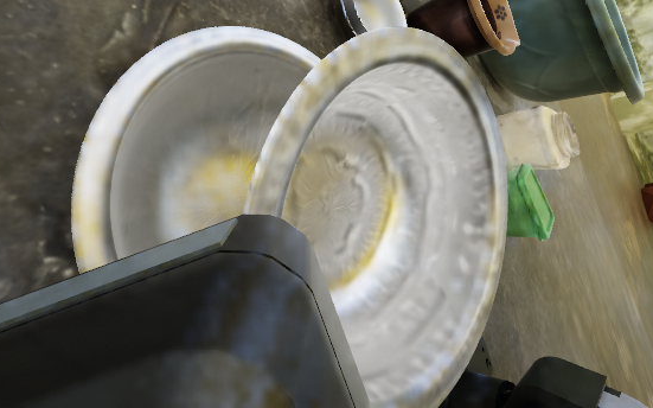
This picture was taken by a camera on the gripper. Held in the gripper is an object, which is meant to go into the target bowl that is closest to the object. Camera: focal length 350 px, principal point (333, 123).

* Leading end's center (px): (330, 204)
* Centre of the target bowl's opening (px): (286, 188)
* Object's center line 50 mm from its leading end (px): (397, 220)
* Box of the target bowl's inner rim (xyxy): [105, 43, 383, 373]
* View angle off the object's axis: 42°
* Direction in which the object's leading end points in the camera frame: [-0.65, 0.02, 0.76]
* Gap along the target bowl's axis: 32.9 mm
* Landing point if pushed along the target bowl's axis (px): (295, 209)
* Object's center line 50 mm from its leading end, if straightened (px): (400, 195)

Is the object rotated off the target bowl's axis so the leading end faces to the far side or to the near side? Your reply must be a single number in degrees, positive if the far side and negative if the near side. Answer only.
5

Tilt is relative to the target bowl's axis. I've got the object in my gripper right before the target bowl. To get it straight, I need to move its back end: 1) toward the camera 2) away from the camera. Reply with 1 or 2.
2

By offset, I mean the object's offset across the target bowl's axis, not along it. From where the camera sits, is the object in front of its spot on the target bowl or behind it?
behind

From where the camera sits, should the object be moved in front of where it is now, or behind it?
in front

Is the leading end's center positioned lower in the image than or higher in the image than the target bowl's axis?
Lower

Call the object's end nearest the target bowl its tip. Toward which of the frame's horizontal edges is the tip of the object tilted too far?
Toward the top edge

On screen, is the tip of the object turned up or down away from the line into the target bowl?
up
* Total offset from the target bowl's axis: 14.5 mm
